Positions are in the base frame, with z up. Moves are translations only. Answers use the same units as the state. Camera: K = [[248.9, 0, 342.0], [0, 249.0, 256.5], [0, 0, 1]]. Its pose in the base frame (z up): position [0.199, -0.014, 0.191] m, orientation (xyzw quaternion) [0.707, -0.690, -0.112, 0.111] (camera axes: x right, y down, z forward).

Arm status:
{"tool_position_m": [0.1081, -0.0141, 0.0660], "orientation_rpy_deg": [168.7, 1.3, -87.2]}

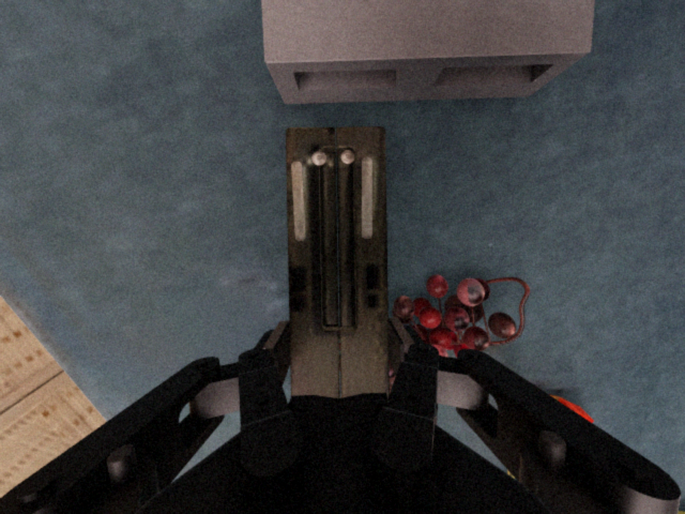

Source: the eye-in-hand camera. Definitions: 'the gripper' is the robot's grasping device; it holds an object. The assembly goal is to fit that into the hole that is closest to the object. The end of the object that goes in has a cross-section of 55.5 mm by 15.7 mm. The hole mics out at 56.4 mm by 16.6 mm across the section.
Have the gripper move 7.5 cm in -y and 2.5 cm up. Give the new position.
[0.1081, -0.0891, 0.0910]

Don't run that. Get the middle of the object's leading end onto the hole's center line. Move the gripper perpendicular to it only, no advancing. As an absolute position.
[0.1097, -0.0213, 0.0717]

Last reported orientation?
[168.7, 1.3, -87.2]
